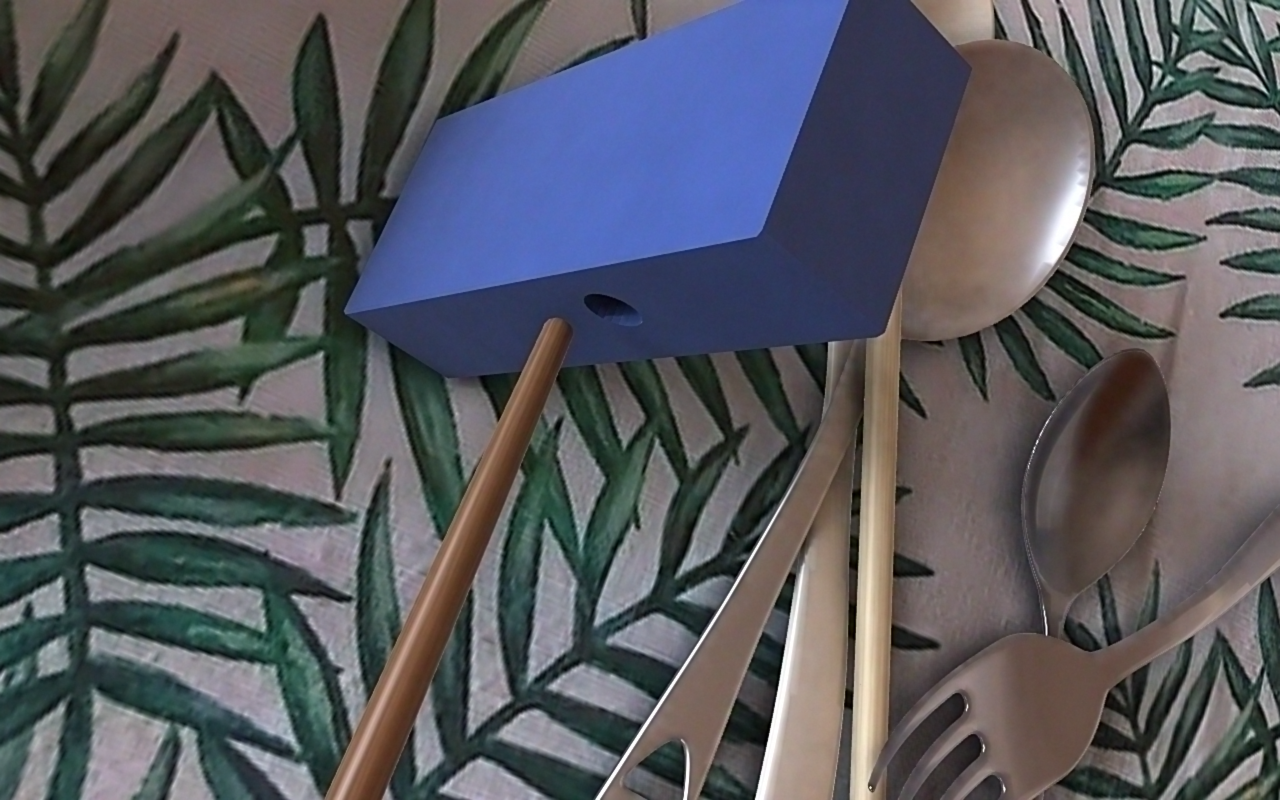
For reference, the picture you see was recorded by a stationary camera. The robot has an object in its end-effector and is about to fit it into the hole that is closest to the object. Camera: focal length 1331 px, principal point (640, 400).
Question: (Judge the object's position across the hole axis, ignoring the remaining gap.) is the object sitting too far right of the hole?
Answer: no
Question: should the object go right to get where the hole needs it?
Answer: yes
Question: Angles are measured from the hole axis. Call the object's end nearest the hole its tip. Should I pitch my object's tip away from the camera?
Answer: No.
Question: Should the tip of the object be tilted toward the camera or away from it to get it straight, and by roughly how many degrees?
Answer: Toward the camera, 4°
